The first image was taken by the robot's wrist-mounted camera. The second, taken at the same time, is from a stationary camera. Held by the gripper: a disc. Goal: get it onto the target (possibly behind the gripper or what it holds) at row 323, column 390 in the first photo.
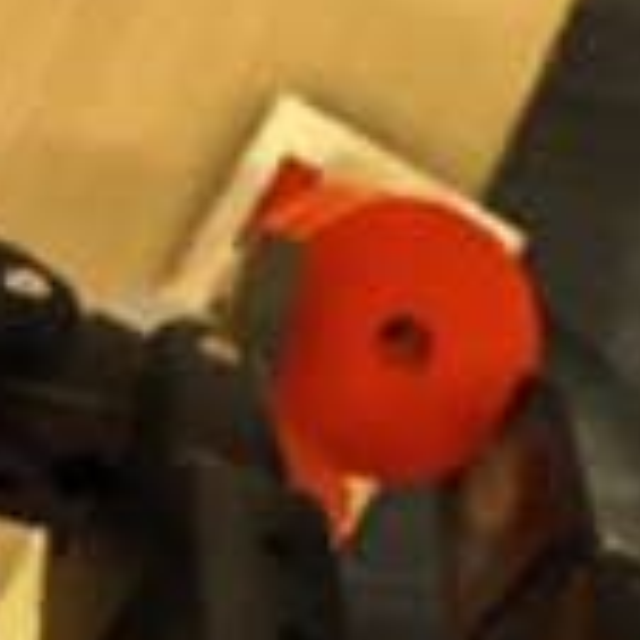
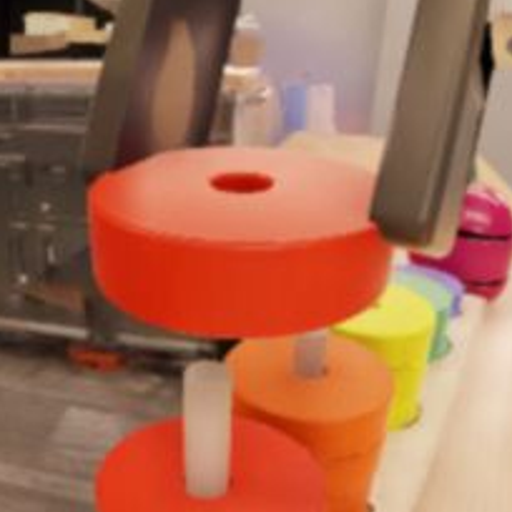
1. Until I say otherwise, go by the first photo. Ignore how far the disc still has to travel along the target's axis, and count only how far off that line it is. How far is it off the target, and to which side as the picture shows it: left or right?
3.8 mm to the left
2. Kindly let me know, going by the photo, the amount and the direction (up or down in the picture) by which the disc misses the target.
Up, 1.5 mm
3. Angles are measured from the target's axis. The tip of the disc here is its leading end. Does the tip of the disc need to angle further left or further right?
Further right
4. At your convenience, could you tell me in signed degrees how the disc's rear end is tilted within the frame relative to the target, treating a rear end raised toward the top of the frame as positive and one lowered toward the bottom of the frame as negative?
+4°
